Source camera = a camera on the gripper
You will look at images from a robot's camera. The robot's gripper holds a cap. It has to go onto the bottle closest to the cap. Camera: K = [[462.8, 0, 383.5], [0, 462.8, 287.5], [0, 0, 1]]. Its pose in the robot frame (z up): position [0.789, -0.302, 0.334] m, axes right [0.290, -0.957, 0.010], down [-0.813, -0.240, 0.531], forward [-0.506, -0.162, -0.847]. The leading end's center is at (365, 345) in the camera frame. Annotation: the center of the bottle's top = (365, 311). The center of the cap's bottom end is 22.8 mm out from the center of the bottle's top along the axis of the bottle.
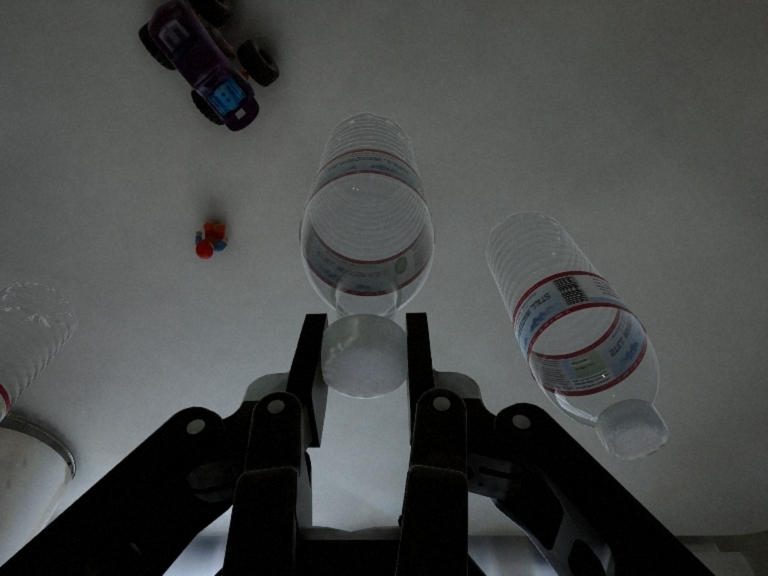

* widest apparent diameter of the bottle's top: 61 px
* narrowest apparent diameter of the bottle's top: 50 px
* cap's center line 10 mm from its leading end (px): (364, 368)
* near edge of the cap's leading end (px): (366, 312)
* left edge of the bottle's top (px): (334, 309)
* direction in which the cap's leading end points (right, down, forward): [0.00, -0.64, 0.77]
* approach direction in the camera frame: [-0.01, -0.53, 0.85]
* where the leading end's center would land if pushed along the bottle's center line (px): (366, 305)
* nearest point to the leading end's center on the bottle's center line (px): (364, 351)
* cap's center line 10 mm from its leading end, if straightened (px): (364, 365)

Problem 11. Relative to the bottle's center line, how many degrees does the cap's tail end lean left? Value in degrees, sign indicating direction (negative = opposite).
0

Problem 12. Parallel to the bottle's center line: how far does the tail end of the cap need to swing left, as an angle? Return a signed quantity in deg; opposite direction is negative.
0

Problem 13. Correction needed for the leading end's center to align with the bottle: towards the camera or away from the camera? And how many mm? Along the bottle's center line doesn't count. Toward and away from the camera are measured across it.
away, 2.6 mm

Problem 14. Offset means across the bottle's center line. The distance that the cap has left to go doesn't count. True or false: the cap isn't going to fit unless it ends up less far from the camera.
False

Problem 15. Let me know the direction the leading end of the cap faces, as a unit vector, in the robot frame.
[0.13, 0.03, -0.99]

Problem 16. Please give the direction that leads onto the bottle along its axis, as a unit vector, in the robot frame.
[0.00, 0.00, -1.00]

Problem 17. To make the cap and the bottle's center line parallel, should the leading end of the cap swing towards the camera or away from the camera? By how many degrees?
away, 7°
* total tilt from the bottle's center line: 7°
